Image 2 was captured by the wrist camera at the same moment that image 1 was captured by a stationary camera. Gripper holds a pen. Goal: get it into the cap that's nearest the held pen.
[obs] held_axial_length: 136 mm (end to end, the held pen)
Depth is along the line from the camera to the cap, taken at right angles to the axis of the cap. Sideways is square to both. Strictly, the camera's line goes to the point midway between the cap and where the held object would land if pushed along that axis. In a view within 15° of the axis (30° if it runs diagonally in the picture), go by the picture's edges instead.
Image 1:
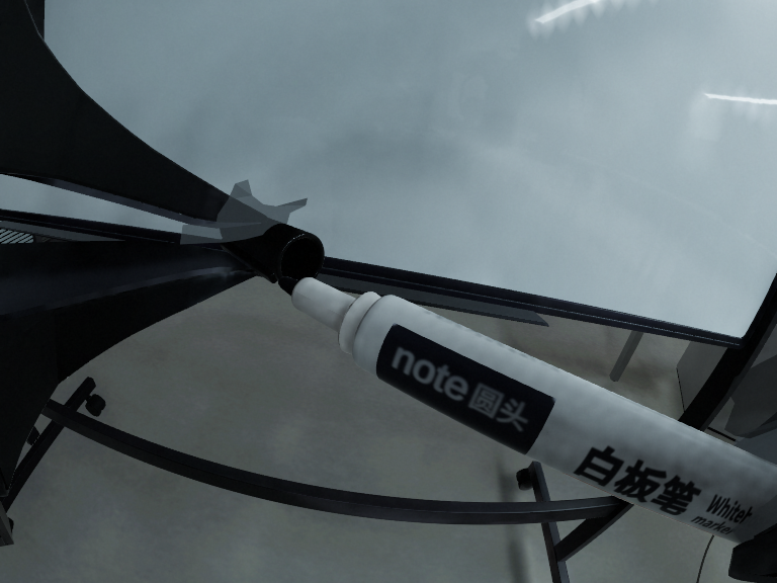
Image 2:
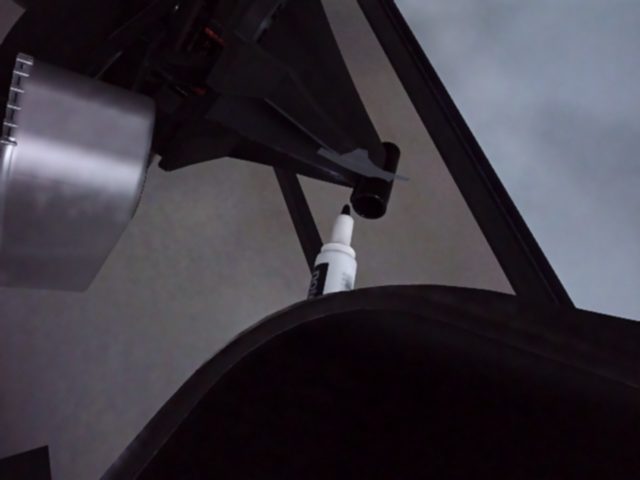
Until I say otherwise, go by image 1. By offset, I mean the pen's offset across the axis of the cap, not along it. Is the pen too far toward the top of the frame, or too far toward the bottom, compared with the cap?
Too far toward the bottom

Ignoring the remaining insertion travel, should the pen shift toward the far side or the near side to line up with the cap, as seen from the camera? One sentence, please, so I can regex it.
It should shift toward the far side.

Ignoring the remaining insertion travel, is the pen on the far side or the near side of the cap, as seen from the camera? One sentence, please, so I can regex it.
It is on the near side.

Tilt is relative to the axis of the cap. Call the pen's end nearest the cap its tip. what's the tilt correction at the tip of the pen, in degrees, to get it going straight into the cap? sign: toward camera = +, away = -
-8°
